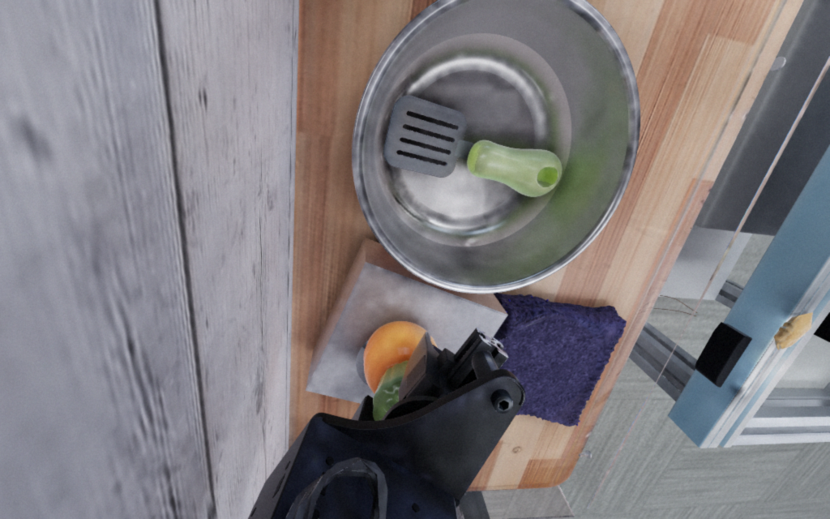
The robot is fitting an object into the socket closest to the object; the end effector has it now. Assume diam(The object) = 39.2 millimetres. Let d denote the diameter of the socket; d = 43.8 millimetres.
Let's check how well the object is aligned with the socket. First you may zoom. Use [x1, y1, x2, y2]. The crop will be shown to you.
[300, 260, 490, 450]
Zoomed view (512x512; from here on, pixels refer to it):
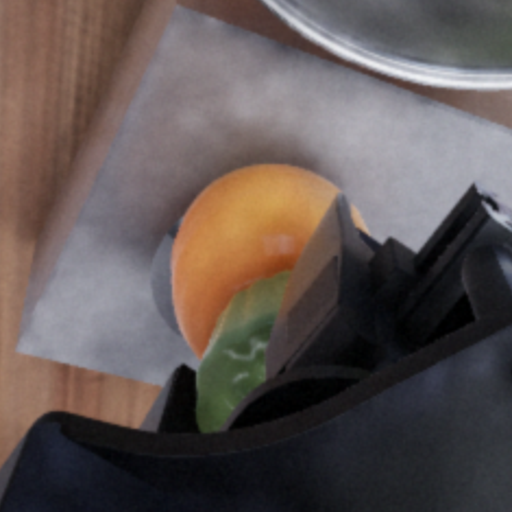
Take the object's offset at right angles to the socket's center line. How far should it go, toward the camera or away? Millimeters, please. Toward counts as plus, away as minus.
-9 mm
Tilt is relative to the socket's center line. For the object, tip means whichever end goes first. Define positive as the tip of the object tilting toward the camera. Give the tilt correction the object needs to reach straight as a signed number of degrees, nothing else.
8
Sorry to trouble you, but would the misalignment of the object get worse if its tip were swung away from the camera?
Yes
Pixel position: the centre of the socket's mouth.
x=258, y=275
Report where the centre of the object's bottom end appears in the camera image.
x=268, y=243
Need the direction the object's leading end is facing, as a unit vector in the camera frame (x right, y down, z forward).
[-0.14, -0.29, 0.95]
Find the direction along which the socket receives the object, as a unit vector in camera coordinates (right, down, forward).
[-0.15, -0.41, 0.90]
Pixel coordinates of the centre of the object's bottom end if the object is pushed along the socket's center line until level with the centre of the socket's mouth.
x=267, y=237
